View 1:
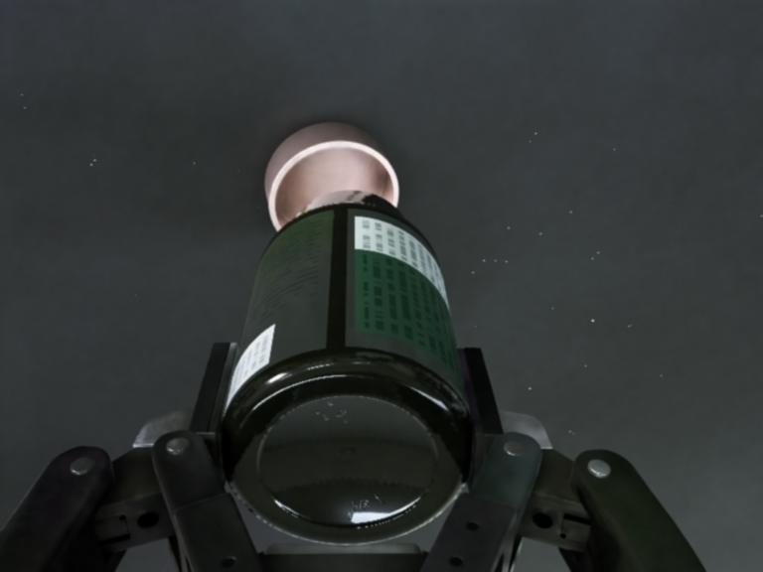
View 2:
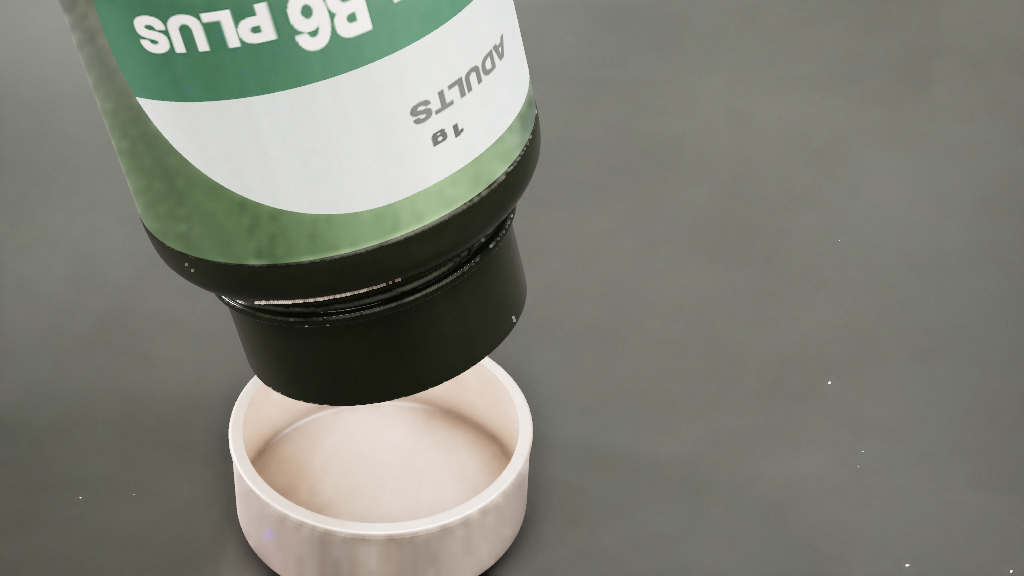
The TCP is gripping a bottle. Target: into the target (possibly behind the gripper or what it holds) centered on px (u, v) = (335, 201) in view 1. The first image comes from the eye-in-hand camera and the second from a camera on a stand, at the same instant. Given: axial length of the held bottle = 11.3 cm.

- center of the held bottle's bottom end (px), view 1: [350, 247]
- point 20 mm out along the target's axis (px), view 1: [345, 228]
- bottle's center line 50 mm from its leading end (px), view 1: [349, 322]
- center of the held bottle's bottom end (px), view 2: [386, 314]
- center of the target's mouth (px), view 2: [381, 424]
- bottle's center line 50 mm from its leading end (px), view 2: [306, 50]
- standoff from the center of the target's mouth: 27.9 mm
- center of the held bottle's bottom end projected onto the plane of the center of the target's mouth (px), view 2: [387, 437]
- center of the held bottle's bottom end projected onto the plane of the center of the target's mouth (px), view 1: [336, 209]
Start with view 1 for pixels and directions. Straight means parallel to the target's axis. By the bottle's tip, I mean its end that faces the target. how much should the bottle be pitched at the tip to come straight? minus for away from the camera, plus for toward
+10°
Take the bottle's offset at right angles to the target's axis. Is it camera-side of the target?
No.
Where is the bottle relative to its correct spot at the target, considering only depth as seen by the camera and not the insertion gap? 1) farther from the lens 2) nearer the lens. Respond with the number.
1
